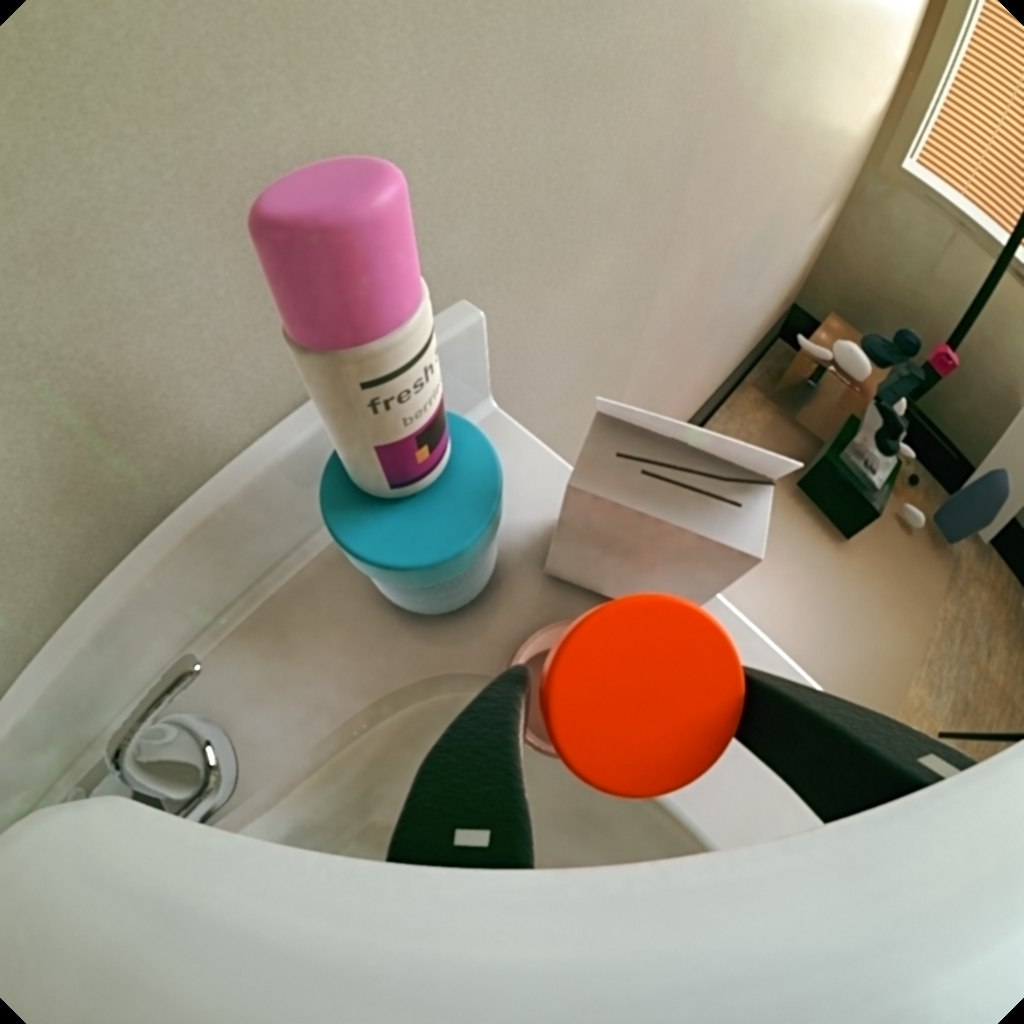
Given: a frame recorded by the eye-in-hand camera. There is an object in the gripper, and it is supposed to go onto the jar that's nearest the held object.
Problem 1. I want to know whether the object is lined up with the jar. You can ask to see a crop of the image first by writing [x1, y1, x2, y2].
[500, 570, 820, 890]
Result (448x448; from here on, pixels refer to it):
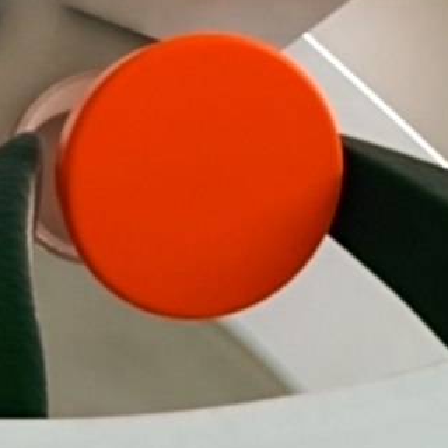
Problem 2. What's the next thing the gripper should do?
Tilt the object's tail end 11 deg toward the top of the picture, pivoting on its leading end. Move the object 10.7 mm left and 5.4 mm toward the top of the picture. Then push it straight on.
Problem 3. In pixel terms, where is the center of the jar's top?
(109, 163)
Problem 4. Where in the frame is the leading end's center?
(187, 171)
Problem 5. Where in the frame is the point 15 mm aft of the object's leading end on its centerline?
(207, 179)
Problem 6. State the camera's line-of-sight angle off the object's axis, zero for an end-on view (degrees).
16 deg
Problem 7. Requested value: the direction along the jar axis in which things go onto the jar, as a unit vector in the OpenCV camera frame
[-0.02, 0.44, 0.90]
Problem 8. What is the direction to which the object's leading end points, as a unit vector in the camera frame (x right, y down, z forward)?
[-0.01, 0.26, 0.97]
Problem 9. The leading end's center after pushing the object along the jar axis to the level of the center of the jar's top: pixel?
(151, 183)
